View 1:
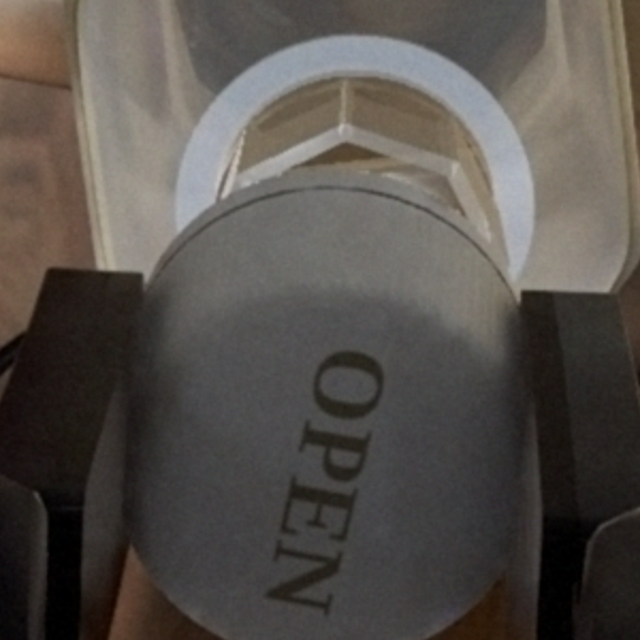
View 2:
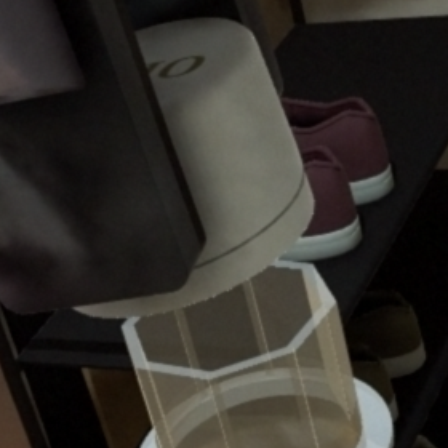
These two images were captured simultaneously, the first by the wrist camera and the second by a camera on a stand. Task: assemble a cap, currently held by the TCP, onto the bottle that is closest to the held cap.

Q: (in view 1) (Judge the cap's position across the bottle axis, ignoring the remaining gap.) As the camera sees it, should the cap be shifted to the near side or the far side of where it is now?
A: the near side

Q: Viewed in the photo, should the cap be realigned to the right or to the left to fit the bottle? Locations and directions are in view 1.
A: Right

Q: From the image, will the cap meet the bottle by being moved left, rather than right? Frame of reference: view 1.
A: No

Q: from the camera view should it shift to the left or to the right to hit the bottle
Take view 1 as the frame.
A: to the right

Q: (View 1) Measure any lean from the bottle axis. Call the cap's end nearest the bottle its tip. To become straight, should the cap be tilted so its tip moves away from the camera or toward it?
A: It should be tilted so its tip moves away from the camera.

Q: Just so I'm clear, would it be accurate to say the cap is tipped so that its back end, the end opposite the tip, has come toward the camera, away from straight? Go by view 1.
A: No
